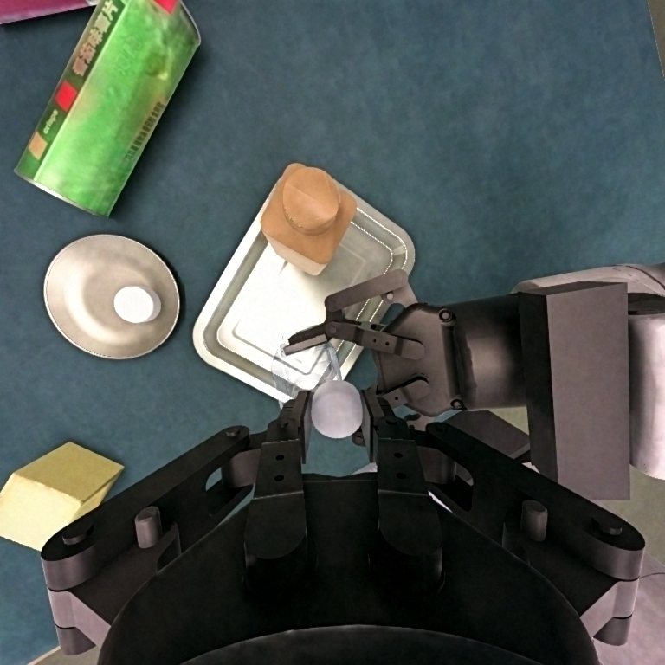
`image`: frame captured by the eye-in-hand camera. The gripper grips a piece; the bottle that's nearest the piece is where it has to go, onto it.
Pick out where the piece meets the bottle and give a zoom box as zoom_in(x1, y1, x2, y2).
zoom_in(260, 320, 420, 480)
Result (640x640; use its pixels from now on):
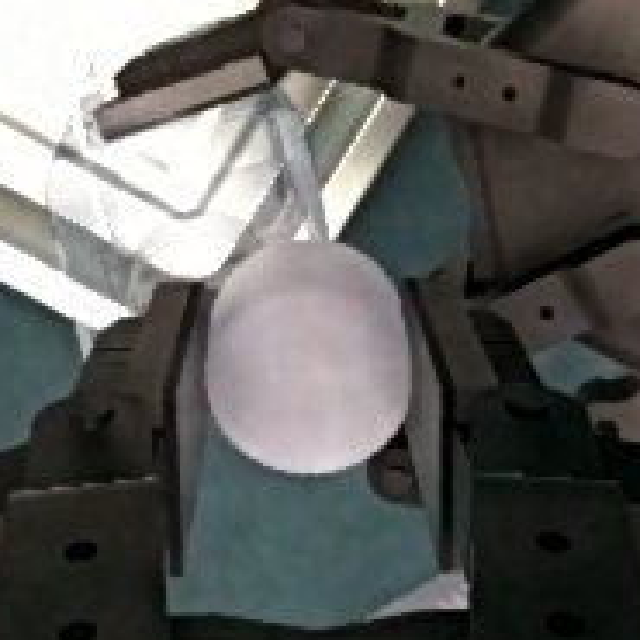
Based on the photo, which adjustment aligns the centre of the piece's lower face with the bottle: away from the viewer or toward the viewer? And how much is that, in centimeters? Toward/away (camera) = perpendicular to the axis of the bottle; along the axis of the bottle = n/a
0.38 cm toward
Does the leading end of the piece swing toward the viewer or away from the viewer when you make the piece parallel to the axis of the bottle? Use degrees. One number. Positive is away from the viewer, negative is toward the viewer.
3
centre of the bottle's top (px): (201, 274)
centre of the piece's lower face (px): (307, 329)
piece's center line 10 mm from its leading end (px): (309, 362)
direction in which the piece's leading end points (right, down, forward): [-0.01, -0.21, 0.98]
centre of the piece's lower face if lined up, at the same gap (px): (206, 329)
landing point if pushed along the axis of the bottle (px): (289, 275)
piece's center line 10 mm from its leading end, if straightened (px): (317, 357)
